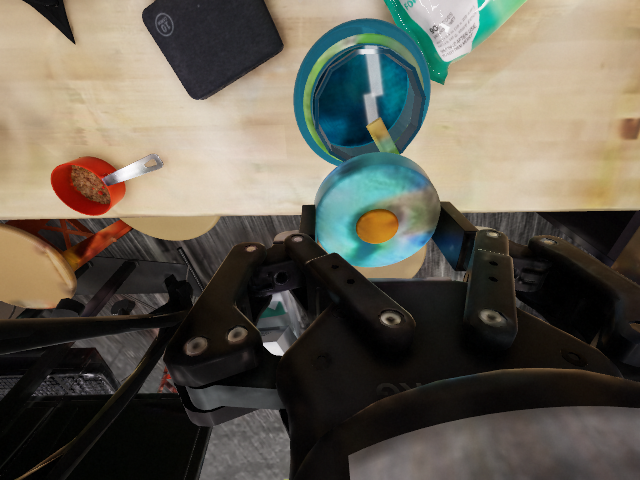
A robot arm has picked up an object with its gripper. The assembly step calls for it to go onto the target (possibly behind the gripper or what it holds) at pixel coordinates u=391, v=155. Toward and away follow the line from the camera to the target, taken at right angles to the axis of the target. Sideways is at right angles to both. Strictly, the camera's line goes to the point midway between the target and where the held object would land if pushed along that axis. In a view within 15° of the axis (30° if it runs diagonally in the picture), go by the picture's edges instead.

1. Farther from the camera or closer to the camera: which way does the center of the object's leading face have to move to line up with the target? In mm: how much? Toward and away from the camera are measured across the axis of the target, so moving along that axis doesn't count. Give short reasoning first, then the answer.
Leading end at (372, 207), target at (391, 155)
Gap along the axis ≈ 17.2 mm
Pushed straight on, it lands at (368, 195)
Its miss has a component of 24.9 px farther from the camera
Scale that way ≈ 1.5 px/mm
Offset = 24.9 / 1.5 = 16.6 mm
=> Closer, 16.6 mm
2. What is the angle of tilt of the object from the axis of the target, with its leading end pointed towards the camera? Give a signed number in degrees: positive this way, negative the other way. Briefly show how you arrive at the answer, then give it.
If it were straight, the object would be seen about 29° from end-on
It's seen about 34° from end-on
Its tail end leans 34 - 29 = 5° farther from the camera, so its leading end points closer to the camera
=> 5
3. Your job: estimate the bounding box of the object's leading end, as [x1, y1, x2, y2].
[313, 151, 432, 251]
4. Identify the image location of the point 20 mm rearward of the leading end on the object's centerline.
(378, 228)
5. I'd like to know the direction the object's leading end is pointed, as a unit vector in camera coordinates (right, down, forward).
[-0.01, -0.63, 0.78]
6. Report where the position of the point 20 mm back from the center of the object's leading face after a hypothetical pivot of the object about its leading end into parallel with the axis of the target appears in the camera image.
(377, 225)
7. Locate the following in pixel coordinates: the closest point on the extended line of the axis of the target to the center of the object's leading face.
(398, 165)
